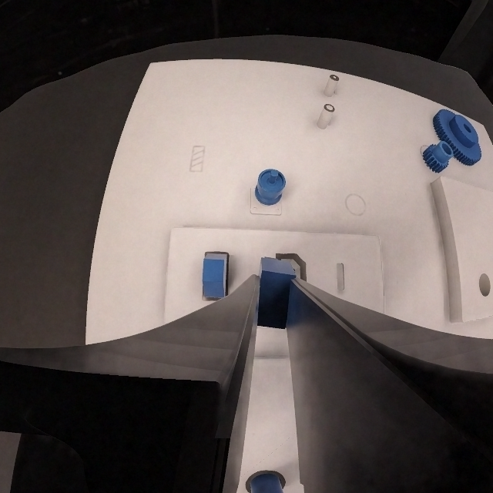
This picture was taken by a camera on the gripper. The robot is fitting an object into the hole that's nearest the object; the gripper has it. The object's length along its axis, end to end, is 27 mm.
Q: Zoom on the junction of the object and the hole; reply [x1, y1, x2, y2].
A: [200, 210, 310, 320]
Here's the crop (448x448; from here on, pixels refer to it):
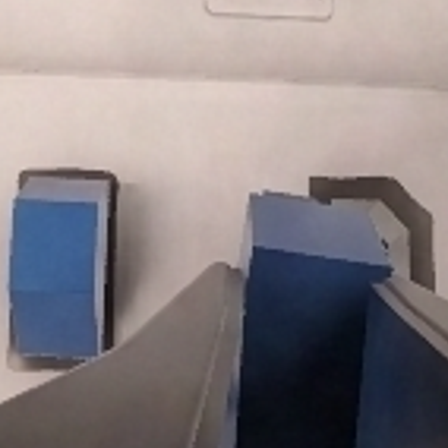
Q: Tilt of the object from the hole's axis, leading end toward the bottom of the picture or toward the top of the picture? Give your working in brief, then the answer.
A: Leading end at (286, 268)
20 mm back along its center line: (297, 342)
If it were straight, that would be at (318, 236)
The difference has a component of 102.1 px toward the bottom of the picture
At about 11.04 px/mm, that's 102.1 / 11.04 = 9.2 mm
Its tail end leans asin(9.2 / 20) = 27° that way, so its leading end points toward the top of the picture
Answer: Up
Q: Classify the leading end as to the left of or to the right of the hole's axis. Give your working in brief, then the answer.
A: Leading end at (286, 268), hole at (371, 272)
Gap along the axis ≈ 12.6 mm
Pushed straight in, it lands at (271, 283)
Its miss has a component of 100.5 px left
Scale that way ≈ 8.13 px/mm
Offset = 100.5 / 8.13 = 12.4 mm
Answer: Left
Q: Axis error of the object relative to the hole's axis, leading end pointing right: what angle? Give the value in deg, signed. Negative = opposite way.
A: 5
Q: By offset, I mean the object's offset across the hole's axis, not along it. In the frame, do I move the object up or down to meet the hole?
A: up
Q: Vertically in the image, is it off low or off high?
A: Low
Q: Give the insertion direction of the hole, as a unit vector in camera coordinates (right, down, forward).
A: [-0.05, 0.25, 0.97]
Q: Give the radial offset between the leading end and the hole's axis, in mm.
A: 12.4
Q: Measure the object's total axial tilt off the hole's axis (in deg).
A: 28
